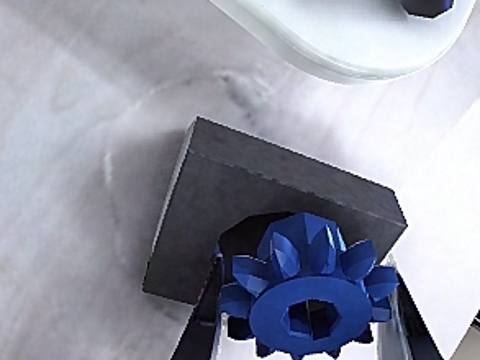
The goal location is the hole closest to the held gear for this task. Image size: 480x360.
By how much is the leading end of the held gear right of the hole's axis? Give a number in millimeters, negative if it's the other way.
8.6

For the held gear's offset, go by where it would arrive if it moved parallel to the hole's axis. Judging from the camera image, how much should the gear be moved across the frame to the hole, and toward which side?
8.6 mm toward the left

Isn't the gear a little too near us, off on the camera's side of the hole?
Yes

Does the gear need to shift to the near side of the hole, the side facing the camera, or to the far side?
far
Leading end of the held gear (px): (301, 246)
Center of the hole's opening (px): (277, 264)
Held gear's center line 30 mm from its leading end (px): (311, 319)
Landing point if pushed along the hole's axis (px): (300, 233)
